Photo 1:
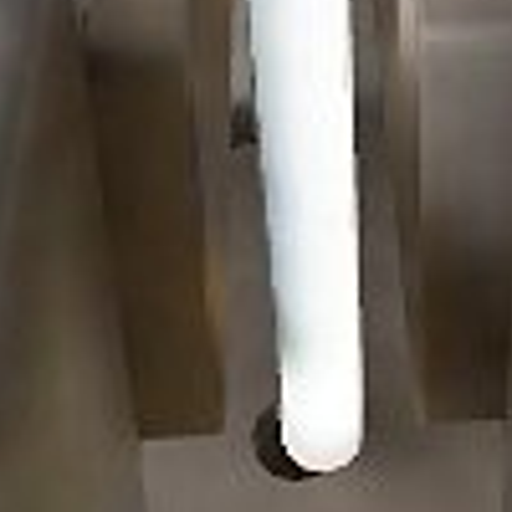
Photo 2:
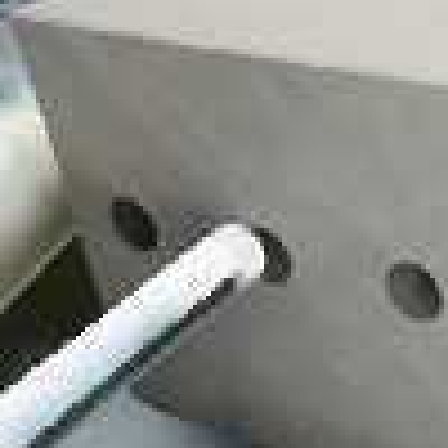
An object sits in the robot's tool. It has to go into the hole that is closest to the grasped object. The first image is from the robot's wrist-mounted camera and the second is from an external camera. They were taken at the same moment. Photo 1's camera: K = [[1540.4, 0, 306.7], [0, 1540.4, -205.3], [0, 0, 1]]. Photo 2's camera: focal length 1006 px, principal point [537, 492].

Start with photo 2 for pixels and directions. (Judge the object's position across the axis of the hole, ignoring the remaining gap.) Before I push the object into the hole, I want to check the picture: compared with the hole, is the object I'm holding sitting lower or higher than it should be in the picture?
higher
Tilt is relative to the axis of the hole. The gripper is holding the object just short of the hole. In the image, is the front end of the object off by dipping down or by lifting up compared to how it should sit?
up
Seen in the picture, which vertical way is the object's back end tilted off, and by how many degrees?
Down, 4°
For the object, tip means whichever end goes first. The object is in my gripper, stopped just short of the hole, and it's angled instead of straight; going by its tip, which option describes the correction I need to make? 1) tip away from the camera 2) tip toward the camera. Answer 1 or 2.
1
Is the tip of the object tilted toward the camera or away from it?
toward
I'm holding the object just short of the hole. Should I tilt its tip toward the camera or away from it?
Away from the camera.
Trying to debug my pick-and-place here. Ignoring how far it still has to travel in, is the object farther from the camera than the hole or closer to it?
Farther
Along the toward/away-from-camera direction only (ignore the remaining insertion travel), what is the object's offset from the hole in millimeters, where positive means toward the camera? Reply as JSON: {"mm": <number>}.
{"mm": -1}
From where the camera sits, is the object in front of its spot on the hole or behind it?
behind
